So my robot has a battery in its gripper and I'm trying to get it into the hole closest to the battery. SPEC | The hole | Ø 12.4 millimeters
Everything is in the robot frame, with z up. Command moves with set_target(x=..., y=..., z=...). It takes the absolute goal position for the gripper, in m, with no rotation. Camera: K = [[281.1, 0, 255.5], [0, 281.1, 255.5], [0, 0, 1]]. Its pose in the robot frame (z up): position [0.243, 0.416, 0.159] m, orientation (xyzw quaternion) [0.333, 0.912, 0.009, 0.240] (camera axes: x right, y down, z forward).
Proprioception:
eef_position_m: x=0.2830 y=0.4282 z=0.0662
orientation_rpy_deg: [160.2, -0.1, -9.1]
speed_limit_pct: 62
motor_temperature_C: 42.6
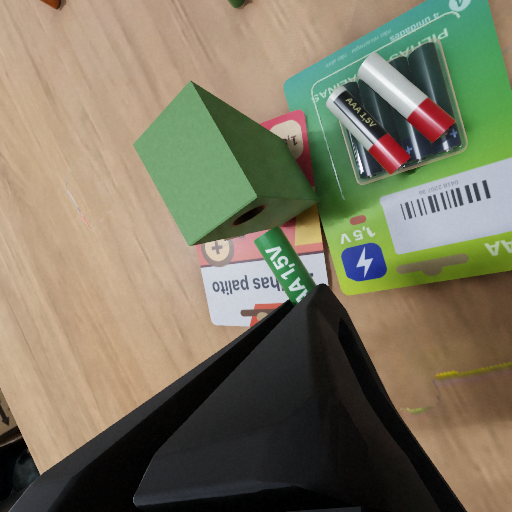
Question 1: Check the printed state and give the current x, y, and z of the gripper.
x=0.2830 y=0.4282 z=0.0662
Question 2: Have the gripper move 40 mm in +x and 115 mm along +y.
set_target(x=0.3230, y=0.5432, z=0.0662)
